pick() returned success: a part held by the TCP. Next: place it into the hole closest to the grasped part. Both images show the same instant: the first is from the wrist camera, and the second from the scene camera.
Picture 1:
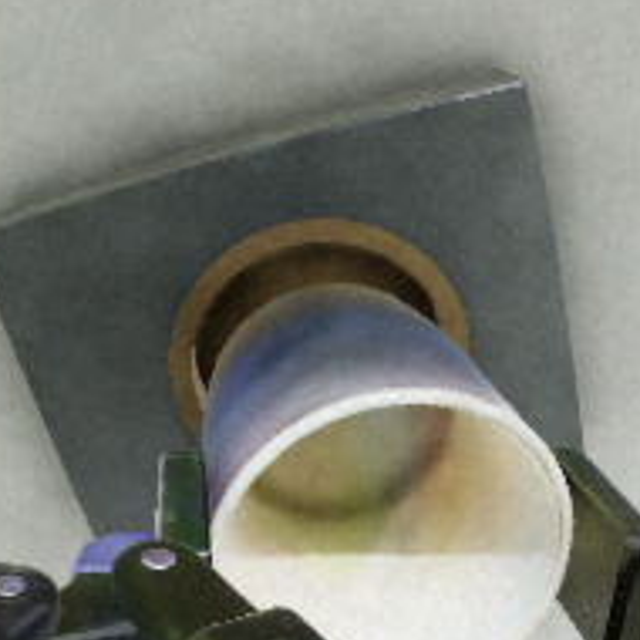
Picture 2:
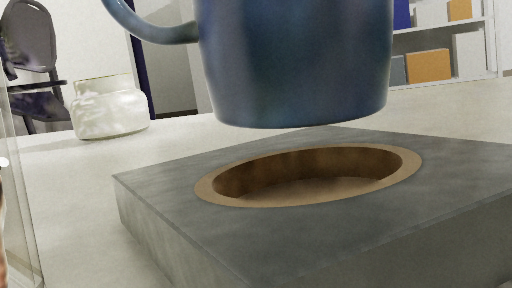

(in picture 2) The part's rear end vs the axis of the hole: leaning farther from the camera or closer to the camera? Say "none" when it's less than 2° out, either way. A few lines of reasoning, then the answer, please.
If it were straight, the part would be seen about 83° from end-on
It's seen about 80° from end-on
Its rear end leans 83 - 80 = 3° closer to the camera, so its leading end points farther from the camera
So: Closer

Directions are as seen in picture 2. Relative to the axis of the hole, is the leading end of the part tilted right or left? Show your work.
Leading end at [299, 110]
30 mm back along its center line: [292, 13]
If it were straight, that would be at [286, 14]
The difference has a component of 5.8 px right
At about 3.29 px/mm, that's 5.8 / 3.29 = 1.8 mm
Its rear end leans asin(1.8 / 30) = 3° that way, so its leading end points left
So: Left

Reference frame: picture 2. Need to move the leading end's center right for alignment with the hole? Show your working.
Leading end at [299, 110], hole at [304, 169]
Gap along the axis ≈ 19.2 mm
Pushed straight in, it lands at [307, 168]
Its miss has a component of 2.8 px right
Scale that way ≈ 3.08 px/mm
Offset = 2.8 / 3.08 = 0.9 mm
So: No
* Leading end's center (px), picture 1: [330, 398]
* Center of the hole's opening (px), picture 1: [321, 365]
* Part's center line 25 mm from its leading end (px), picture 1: [350, 450]
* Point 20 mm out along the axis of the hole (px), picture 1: [328, 403]
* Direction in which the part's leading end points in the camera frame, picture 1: [-0.01, -0.44, 0.90]
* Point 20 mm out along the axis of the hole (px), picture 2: [296, 108]
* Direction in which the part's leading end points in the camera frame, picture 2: [0.10, 0.97, 0.24]
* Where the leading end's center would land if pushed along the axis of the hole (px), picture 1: [322, 362]
